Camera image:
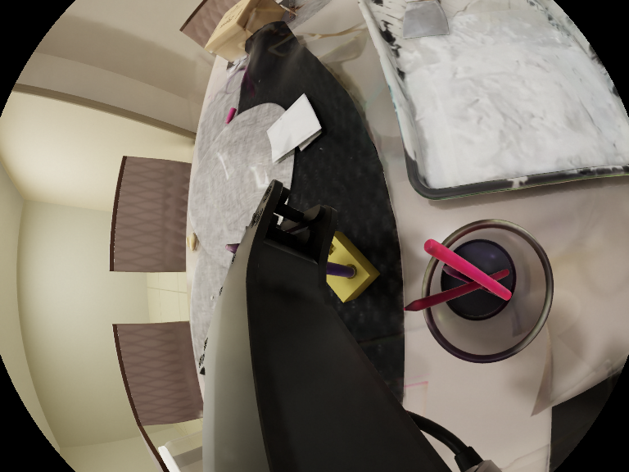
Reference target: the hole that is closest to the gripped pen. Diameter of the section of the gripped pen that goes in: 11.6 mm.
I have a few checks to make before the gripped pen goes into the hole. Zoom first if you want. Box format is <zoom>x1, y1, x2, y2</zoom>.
<zoom>300, 220, 400, 320</zoom>
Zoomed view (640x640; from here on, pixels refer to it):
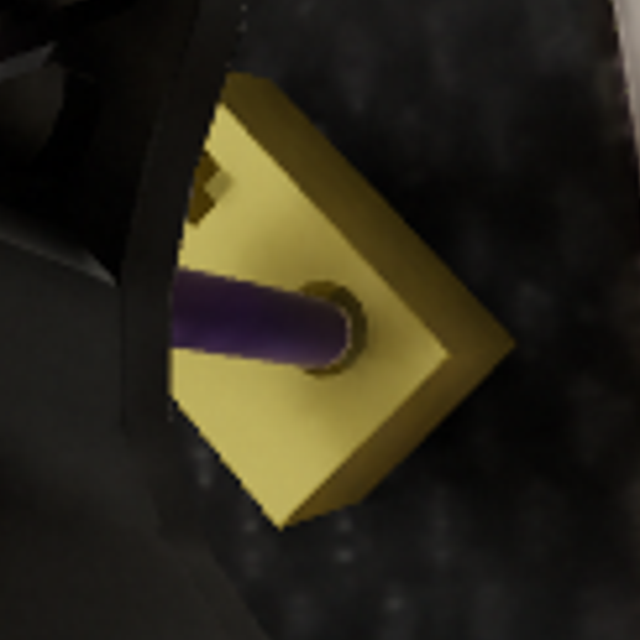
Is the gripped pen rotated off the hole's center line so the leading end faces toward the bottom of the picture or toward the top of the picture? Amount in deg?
Down, 8°
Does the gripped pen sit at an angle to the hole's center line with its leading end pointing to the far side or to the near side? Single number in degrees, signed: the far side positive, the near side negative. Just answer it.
-2
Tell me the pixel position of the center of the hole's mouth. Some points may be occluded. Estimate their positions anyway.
(322, 329)
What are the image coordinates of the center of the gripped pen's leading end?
(327, 334)
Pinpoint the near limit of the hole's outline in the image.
(367, 324)
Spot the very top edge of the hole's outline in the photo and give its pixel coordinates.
(318, 279)
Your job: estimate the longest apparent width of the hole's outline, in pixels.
97 px
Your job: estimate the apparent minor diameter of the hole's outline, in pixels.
87 px
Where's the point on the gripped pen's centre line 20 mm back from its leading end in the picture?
(261, 323)
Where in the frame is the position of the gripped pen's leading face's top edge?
(326, 303)
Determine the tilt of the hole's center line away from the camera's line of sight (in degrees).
27°
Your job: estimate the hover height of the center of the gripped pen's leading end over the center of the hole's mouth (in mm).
4 mm
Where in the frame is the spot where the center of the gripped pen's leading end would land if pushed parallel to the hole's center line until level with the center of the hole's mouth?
(337, 333)
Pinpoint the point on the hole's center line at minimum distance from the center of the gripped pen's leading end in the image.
(311, 330)
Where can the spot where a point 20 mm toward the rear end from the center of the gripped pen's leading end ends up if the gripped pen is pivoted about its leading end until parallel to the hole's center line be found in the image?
(266, 340)
